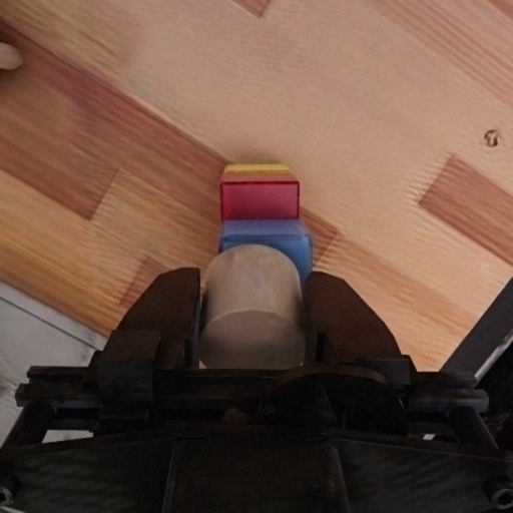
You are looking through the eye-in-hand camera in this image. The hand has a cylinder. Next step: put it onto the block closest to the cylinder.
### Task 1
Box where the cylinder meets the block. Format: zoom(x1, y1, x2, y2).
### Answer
zoom(150, 180, 350, 380)
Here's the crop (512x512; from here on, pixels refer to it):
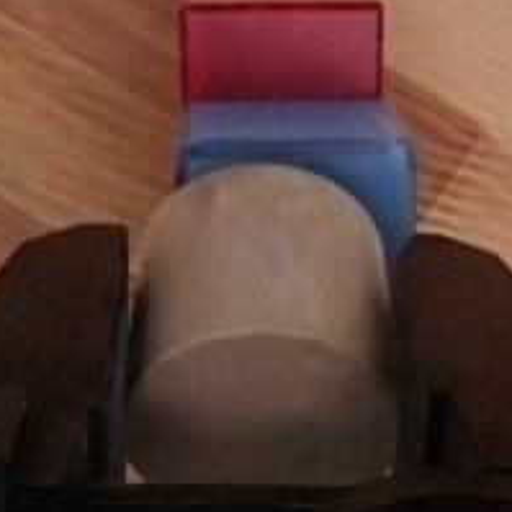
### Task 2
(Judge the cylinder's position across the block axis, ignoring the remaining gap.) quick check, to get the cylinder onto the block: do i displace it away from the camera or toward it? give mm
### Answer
away from the camera, 2 mm
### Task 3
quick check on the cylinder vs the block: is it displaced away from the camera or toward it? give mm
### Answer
toward the camera, 2 mm
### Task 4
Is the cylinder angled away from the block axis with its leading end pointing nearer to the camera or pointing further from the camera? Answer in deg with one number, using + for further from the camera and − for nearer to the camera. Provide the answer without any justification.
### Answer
-21.1
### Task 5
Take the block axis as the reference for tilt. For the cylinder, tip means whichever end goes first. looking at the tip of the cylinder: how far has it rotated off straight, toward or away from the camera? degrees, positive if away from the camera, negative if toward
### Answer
-21.1°
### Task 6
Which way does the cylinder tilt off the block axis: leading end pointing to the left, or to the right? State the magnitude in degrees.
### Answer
3.7° right
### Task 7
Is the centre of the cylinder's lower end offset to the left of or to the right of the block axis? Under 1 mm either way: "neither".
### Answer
Left
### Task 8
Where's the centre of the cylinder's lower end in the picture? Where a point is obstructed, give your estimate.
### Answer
(261, 260)
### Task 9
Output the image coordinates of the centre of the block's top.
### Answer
(296, 257)
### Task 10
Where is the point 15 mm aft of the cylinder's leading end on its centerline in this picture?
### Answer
(261, 345)
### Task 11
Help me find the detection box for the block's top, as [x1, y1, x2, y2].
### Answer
[173, 142, 418, 367]
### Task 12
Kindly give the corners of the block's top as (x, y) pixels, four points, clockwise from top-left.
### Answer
(173, 145), (418, 142), (413, 363), (178, 367)
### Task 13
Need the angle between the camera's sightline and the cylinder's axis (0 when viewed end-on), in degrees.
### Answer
39.0
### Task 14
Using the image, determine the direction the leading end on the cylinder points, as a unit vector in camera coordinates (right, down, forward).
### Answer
[-0.01, -0.59, 0.81]
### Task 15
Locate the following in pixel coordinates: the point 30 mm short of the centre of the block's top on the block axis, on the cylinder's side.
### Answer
(310, 344)
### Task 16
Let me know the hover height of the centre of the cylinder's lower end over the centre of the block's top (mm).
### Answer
6
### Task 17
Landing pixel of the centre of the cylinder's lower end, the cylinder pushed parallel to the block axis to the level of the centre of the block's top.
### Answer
(260, 245)
